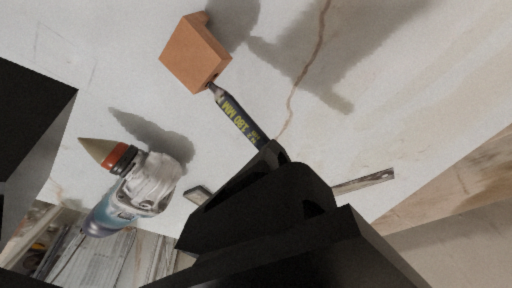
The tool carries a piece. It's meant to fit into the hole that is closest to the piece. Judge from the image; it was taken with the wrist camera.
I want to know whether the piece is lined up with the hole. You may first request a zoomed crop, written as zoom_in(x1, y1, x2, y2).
zoom_in(160, 40, 260, 140)
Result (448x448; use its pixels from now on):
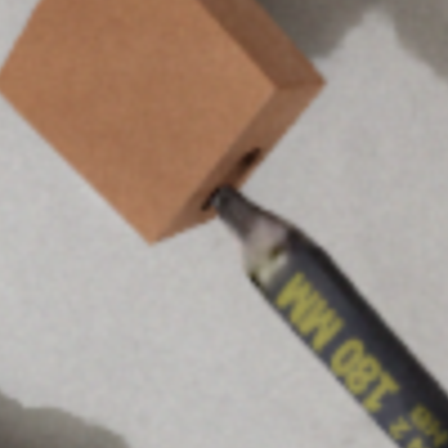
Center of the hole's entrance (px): (231, 179)
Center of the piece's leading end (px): (220, 193)
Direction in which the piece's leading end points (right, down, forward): [-0.66, -0.74, -0.15]
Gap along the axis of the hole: 1 mm
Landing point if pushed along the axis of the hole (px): (216, 189)
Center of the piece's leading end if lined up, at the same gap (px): (235, 183)

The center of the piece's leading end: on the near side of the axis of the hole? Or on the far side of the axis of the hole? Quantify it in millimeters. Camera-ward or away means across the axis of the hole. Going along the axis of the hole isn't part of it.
Can't tell exactly from this view: somewhere between 15 mm to the near side and 1 mm to the near side. A closer look or another angle would help.

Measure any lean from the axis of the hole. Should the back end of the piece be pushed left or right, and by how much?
Right, 2°

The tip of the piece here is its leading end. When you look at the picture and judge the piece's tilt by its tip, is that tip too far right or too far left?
The tip is too far right.

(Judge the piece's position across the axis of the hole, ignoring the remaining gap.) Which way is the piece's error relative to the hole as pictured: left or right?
Left

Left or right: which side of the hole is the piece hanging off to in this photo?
left
